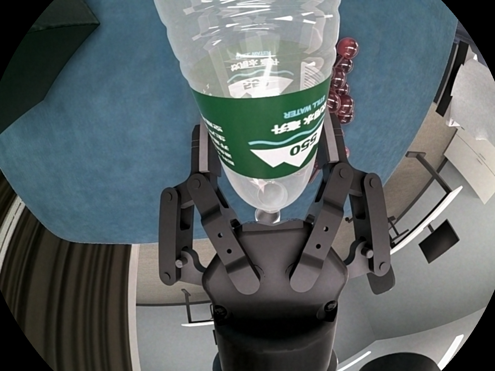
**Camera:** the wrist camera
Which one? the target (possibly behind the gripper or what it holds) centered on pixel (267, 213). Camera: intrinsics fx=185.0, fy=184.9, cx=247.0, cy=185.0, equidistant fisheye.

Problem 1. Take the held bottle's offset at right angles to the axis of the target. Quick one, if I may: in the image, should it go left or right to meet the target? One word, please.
left

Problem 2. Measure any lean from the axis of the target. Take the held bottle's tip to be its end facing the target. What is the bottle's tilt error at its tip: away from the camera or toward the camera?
The tip is off by 12° away from the camera.

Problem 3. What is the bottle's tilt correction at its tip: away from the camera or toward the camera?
The tip needs 12° toward the camera.

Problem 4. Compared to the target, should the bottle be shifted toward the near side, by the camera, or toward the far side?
Toward the far side, 8.0 mm.

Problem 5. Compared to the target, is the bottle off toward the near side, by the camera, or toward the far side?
Toward the near side, 8.0 mm.
